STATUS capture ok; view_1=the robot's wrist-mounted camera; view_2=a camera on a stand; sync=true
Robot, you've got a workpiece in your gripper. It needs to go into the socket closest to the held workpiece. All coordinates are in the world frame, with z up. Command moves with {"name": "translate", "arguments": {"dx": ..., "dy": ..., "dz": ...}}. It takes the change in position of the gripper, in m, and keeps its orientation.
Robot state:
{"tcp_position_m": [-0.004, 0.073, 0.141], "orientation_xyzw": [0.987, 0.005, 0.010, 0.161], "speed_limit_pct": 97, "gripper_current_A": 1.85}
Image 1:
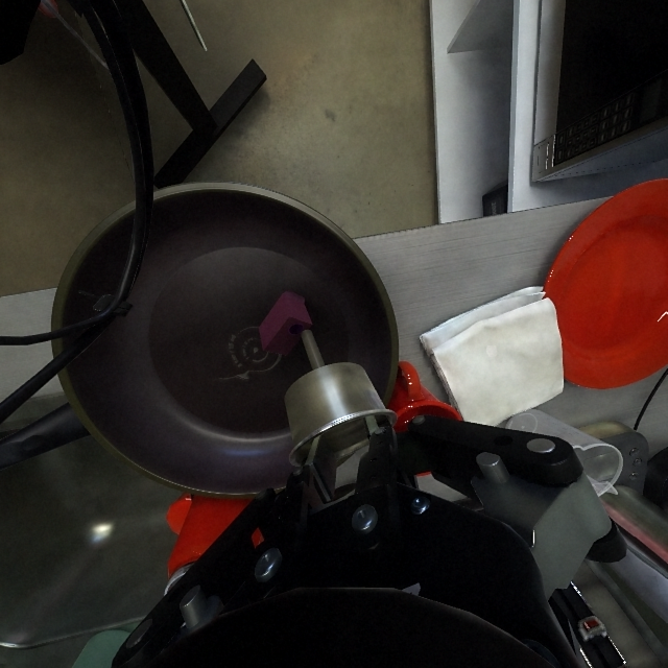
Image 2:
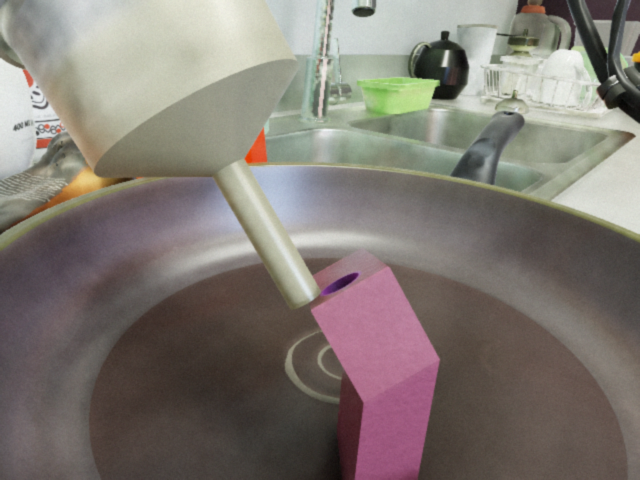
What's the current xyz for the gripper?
[-0.004, 0.073, 0.141]
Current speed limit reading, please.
97%
